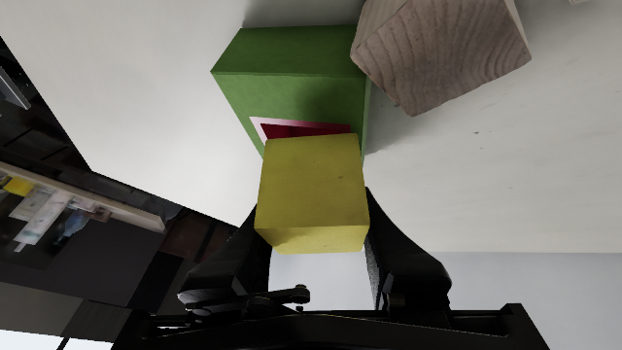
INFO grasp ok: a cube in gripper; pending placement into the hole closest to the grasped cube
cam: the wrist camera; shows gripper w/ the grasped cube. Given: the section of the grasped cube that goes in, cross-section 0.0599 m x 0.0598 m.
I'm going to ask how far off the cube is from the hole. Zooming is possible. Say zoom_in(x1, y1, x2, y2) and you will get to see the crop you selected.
zoom_in(200, 70, 430, 300)
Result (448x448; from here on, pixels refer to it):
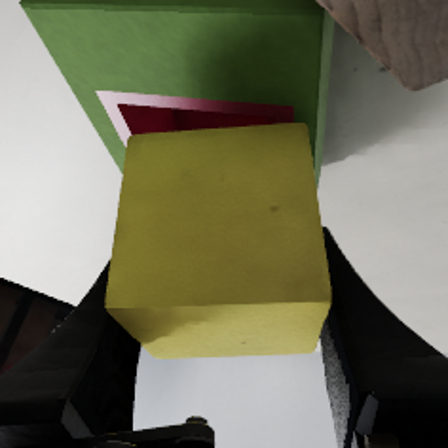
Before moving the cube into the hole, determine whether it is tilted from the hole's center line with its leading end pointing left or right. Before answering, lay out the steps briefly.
Leading end at (223, 179)
50 mm back along its center line: (225, 304)
If it were straight, that would be at (188, 302)
The difference has a component of 35.1 px right
At about 3.02 px/mm, that's 35.1 / 3.02 = 11.6 mm
Its rear end leans asin(11.6 / 50) = 13° that way, so its leading end points left
Final answer: Left
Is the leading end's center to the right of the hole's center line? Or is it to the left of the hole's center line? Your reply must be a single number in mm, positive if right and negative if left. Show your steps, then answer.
Leading end at (223, 179), hole at (206, 159)
Gap along the axis ≈ 11.6 mm
Pushed straight in, it lands at (230, 155)
Its miss has a component of 22.0 px right
Scale that way ≈ 2.46 px/mm
Offset = 22.0 / 2.46 = 8.9 mm
Final answer: 8.9
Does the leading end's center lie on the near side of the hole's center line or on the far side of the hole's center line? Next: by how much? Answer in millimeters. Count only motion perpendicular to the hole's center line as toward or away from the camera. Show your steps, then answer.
Leading end at (223, 179), hole at (206, 159)
Gap along the axis ≈ 11.6 mm
Pushed straight in, it lands at (230, 155)
Its miss has a component of 10.8 px to the near side
Scale that way ≈ 1.36 px/mm
Offset = 10.8 / 1.36 = 7.9 mm
Final answer: Near side, 7.9 mm
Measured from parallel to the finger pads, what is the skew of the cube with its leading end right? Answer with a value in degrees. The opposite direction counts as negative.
0
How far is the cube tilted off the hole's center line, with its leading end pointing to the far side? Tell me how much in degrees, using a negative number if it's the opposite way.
6
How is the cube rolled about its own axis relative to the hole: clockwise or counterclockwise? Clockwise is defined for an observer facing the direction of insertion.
Clockwise
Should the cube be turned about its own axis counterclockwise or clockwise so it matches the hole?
Counterclockwise
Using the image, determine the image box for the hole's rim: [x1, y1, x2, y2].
[115, 103, 280, 205]
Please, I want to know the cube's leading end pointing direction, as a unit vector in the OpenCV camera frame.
[0.00, -0.85, 0.53]
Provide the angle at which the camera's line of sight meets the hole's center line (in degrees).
57°
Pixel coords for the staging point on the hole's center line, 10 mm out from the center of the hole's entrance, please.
(199, 179)
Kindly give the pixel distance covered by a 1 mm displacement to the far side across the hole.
1.3
